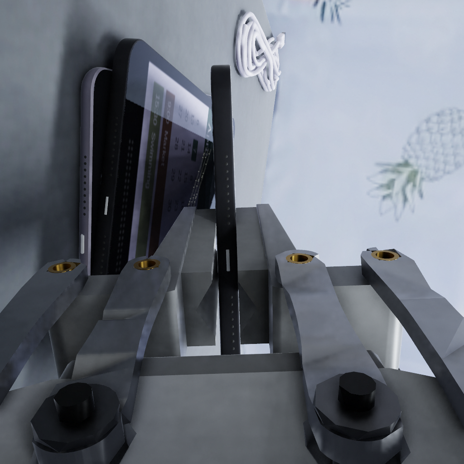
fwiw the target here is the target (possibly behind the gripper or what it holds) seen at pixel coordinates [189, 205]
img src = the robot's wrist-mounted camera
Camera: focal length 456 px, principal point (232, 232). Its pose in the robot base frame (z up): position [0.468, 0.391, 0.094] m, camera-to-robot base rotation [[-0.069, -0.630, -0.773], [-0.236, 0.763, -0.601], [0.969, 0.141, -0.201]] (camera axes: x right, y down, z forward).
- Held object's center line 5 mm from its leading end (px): (233, 244)
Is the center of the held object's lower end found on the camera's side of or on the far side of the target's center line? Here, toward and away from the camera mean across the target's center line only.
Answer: Camera's side
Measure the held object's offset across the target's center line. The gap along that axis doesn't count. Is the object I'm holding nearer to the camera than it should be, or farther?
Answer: It's nearer than it should be.
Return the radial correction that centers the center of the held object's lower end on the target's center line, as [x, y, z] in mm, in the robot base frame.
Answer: [-3.6, -27.7, 0.0]
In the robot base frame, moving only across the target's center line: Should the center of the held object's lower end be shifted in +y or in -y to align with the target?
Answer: -y
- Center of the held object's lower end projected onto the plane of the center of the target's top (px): (173, 237)
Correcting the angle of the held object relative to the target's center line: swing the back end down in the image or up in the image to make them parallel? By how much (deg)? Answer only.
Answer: Down, 10°
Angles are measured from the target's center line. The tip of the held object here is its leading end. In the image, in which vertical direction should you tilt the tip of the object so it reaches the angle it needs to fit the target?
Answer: Up
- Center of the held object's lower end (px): (224, 245)
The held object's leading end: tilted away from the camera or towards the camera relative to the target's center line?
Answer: Towards
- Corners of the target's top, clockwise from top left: (131, 27), (236, 119), (216, 286), (96, 373)
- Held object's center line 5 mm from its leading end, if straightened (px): (233, 246)
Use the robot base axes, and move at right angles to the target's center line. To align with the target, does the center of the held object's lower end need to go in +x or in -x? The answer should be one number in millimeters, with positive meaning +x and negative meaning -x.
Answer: -3.6
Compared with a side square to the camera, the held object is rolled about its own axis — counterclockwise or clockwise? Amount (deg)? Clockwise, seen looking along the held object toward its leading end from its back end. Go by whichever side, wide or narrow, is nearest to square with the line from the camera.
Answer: Counterclockwise, 3°
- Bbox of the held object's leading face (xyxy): [209, 54, 231, 462]
